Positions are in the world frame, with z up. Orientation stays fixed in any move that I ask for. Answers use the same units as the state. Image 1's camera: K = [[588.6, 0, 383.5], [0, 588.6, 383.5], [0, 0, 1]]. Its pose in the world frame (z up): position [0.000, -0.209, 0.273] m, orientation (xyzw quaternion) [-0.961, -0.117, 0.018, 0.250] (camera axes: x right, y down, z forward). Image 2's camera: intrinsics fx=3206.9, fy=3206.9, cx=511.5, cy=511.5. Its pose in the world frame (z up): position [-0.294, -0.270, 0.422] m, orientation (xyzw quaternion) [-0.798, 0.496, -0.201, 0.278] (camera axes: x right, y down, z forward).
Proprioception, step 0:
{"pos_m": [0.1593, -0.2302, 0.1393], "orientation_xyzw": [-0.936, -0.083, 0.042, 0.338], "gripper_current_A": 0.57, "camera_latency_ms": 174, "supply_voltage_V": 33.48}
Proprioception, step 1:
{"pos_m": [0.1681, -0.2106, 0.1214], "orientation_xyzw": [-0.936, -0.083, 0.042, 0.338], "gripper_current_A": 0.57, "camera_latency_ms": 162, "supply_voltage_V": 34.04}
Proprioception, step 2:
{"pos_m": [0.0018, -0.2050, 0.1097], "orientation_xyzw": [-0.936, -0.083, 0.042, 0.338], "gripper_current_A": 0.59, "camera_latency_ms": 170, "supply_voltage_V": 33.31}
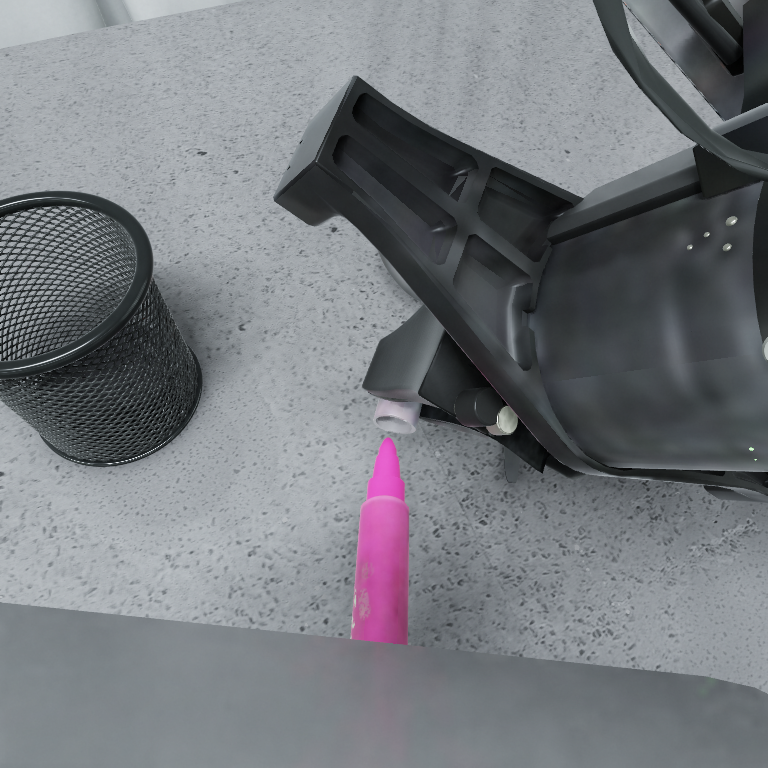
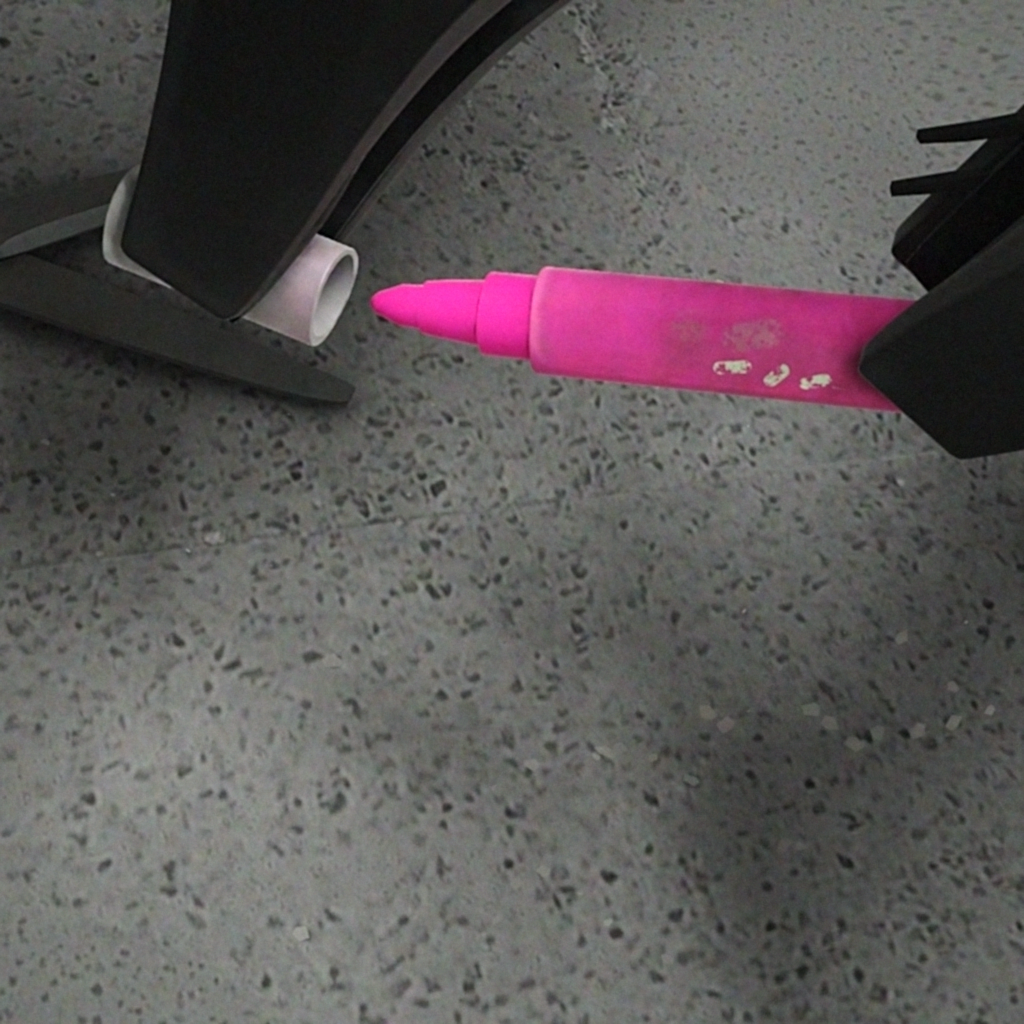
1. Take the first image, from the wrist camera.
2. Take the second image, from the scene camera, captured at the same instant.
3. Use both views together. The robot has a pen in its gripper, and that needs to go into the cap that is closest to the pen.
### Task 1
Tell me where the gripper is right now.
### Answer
[0.0018, -0.2050, 0.1097]

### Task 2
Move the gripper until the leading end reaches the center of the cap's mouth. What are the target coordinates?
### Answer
[0.0023, -0.1988, 0.1076]
